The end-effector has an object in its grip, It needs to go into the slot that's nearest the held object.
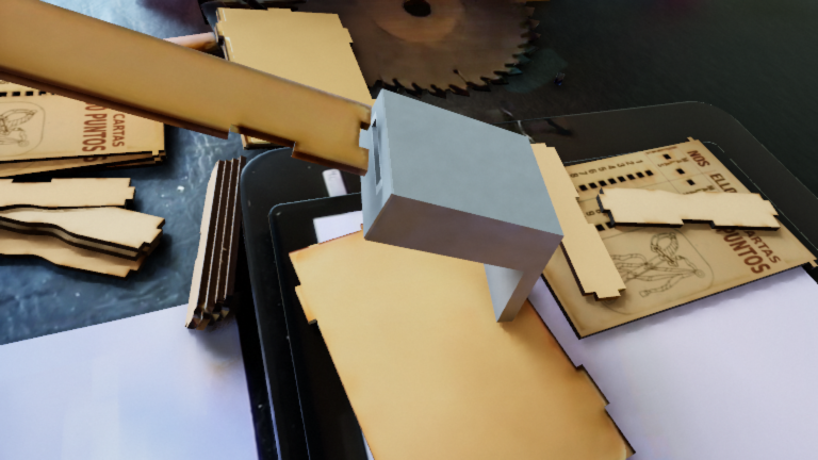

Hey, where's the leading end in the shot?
(368, 139)

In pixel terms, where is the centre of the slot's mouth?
(376, 150)

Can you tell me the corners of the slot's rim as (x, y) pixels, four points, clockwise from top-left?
(375, 117), (381, 178), (376, 186), (371, 126)

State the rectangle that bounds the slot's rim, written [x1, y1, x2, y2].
[371, 117, 381, 186]

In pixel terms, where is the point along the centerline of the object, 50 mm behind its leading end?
(180, 84)

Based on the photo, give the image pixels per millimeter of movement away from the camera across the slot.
1.0

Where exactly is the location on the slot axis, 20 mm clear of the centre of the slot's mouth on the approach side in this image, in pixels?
(309, 132)

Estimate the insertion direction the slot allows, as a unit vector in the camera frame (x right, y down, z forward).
[0.90, 0.19, 0.39]

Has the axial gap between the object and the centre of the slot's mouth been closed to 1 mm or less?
No

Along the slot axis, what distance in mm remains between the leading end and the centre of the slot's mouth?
3.8 mm

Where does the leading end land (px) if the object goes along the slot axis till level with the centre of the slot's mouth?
(380, 143)

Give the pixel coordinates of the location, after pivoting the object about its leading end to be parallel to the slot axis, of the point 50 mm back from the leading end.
(178, 85)

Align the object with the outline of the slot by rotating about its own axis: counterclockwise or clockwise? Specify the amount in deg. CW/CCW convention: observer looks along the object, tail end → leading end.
Counterclockwise, 6 deg

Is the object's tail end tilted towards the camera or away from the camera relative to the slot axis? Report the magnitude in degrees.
Away, 4 deg

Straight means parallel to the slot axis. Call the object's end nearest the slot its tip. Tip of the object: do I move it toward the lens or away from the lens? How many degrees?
Away from the lens, 4°

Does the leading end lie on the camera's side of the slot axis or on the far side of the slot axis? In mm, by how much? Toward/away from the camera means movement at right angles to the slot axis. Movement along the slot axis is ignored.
Camera's side, 2.5 mm

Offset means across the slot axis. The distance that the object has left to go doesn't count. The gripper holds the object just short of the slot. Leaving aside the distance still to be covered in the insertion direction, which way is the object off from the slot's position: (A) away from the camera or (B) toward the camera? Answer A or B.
B
